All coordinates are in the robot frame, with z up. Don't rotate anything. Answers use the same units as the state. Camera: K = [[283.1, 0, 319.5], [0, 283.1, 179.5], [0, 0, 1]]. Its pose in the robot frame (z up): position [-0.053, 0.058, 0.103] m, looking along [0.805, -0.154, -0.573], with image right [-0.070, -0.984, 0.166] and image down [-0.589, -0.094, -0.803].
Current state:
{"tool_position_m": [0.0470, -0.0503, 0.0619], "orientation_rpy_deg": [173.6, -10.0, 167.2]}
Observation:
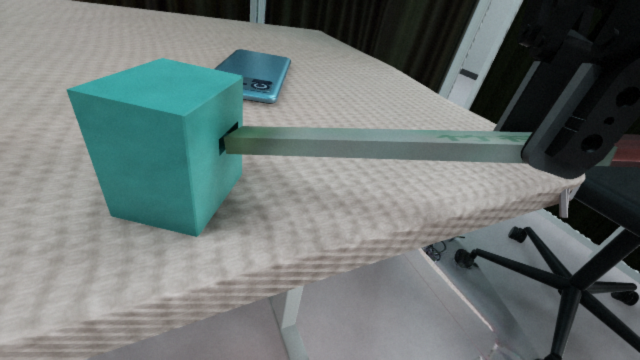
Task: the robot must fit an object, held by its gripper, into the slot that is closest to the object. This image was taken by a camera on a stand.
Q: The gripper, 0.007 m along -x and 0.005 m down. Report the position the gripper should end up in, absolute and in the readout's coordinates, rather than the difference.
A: [0.0400, -0.0503, 0.0569]
